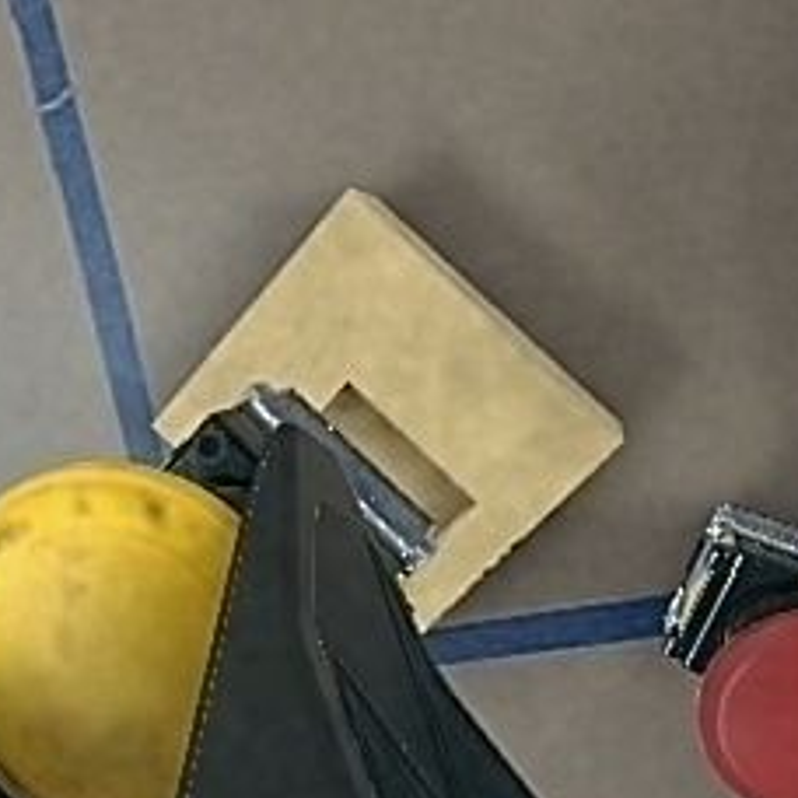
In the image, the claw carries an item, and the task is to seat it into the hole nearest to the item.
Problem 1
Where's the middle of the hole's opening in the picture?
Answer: (364, 491)
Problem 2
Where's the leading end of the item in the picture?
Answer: (304, 518)
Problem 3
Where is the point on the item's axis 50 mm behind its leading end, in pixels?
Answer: (199, 595)
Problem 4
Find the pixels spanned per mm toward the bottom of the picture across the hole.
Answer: 4.4
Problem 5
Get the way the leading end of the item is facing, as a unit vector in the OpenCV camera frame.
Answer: [0.31, -0.19, 0.93]
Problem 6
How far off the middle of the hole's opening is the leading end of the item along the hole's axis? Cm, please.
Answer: Hard to tell at this size: probably 5.5 to 8.1 cm. A closer look would settle it.
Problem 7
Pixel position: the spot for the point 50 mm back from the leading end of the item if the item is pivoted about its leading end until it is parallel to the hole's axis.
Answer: (202, 605)
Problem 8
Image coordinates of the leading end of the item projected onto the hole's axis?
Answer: (278, 574)
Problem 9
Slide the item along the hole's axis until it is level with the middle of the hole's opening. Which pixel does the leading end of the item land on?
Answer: (384, 449)
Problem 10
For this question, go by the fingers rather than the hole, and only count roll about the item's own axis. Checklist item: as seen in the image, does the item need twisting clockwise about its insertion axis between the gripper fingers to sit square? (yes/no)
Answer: Yes
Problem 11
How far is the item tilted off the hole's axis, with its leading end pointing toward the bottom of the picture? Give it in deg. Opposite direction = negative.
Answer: 1
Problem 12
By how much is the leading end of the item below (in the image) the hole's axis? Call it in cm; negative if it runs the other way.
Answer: -1.0
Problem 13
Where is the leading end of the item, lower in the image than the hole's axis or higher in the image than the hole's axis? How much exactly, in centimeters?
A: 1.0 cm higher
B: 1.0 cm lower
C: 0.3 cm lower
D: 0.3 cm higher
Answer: A
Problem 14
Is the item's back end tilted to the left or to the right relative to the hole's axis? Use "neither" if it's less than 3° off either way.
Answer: neither
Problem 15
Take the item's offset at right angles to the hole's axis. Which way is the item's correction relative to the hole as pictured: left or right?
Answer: Left
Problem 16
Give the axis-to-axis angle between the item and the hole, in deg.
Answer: 1°
